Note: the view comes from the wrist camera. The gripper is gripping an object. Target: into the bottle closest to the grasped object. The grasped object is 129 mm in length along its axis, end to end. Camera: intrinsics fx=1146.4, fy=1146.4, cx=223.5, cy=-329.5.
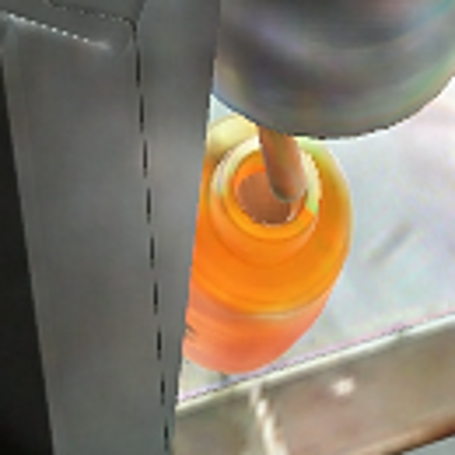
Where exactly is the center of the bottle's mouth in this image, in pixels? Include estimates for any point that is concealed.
(270, 185)
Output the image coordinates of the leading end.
(287, 183)
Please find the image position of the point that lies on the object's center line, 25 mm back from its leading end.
(291, 138)
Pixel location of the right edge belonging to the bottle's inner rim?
(306, 186)
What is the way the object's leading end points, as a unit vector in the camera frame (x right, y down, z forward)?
[0.02, 0.63, 0.77]
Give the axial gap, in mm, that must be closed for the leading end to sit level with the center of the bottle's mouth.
Can't tell exactly when looking along the axis: probably 14 to 40 mm. A look from the side would settle it.
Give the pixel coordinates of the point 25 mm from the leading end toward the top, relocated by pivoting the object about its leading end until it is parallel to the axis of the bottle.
(306, 145)
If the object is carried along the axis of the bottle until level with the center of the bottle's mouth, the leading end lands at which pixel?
(267, 221)
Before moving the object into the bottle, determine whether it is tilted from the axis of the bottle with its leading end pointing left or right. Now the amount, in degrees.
6° right
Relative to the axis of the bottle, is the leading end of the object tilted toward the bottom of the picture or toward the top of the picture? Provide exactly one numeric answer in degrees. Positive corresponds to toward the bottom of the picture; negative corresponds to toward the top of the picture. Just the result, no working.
2
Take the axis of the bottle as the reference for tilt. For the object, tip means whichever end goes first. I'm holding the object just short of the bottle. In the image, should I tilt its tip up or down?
Up
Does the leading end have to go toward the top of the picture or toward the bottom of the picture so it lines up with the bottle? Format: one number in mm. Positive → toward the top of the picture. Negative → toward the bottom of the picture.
7
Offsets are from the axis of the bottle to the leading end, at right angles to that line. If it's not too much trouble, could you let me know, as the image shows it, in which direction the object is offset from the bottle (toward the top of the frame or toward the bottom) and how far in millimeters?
Toward the bottom of the frame, 7 mm
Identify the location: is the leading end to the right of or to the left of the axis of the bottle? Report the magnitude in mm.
1 mm left
